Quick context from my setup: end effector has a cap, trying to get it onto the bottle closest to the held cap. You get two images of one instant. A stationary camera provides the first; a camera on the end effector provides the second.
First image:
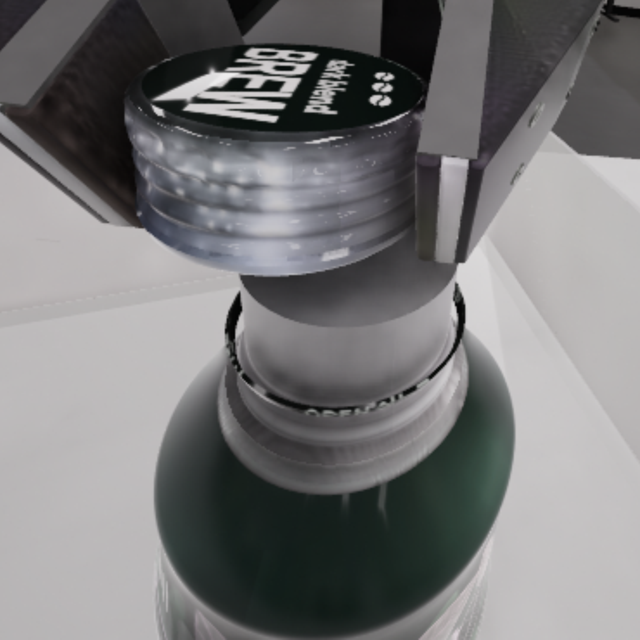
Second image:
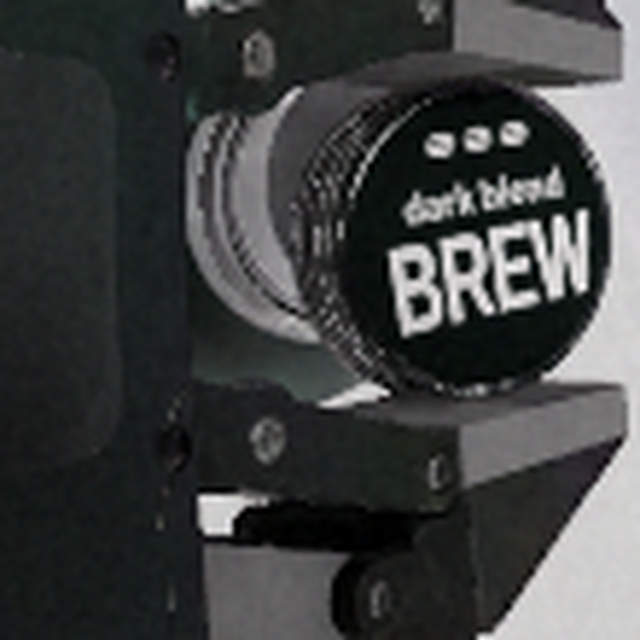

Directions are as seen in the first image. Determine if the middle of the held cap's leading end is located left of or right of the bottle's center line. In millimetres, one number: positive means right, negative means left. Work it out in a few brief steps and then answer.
Leading end at (299, 194), bottle at (355, 245)
Gap along the axis ≈ 9.7 mm
Pushed straight on, it lands at (300, 246)
Its miss has a component of 54.6 px left
Scale that way ≈ 6.68 px/mm
Offset = 54.6 / 6.68 = 8.2 mm
So: -8.2
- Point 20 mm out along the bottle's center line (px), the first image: (359, 133)
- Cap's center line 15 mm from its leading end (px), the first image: (296, 99)
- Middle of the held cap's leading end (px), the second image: (426, 240)
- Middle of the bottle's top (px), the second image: (383, 181)
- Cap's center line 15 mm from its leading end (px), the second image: (474, 237)
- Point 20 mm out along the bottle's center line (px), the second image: (444, 171)
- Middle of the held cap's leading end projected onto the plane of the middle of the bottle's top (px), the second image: (397, 242)
